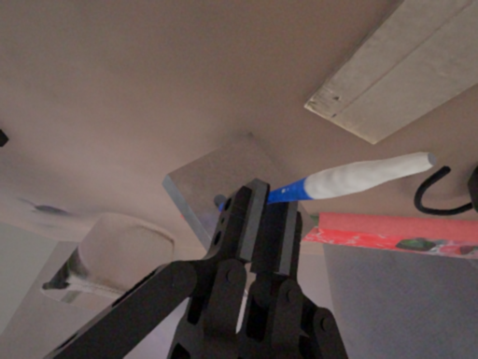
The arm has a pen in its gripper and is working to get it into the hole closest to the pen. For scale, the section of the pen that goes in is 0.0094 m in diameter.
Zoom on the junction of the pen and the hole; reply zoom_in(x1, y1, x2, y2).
zoom_in(160, 160, 260, 260)
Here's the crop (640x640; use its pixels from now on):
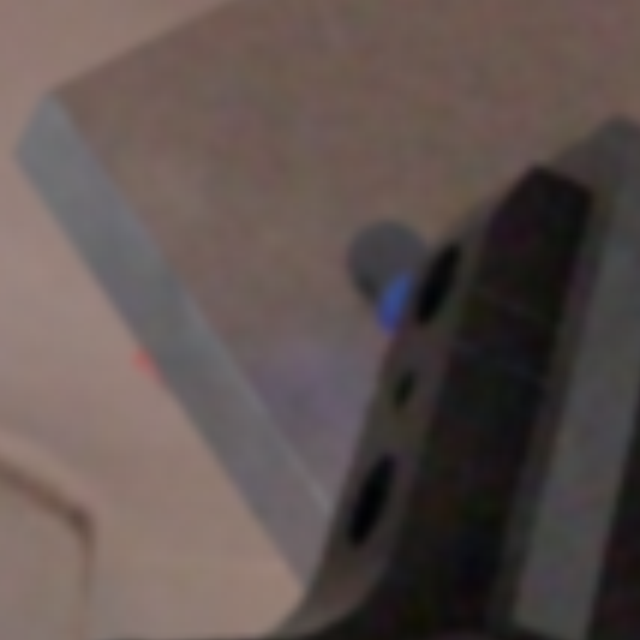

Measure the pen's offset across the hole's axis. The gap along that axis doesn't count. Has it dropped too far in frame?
Yes

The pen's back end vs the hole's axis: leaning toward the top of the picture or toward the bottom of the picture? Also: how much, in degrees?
Unclear from this view: probably between 0 deg and 30 deg down. A closer look or another angle would help.

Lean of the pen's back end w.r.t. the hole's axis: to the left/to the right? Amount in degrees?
Unclear from this view: somewhere between 30 deg left and 1 deg right. A closer look or another angle would help.

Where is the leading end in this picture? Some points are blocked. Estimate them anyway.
(381, 317)

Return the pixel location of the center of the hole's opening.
(391, 266)

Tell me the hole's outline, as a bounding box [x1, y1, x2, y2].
[347, 221, 434, 311]

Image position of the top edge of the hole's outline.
(392, 221)

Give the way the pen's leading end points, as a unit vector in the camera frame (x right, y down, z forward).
[-0.39, 0.18, 0.90]

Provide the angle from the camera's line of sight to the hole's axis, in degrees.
28 deg

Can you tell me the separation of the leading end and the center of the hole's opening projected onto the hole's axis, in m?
0.0032 m

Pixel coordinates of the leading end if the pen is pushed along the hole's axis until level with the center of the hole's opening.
(372, 324)
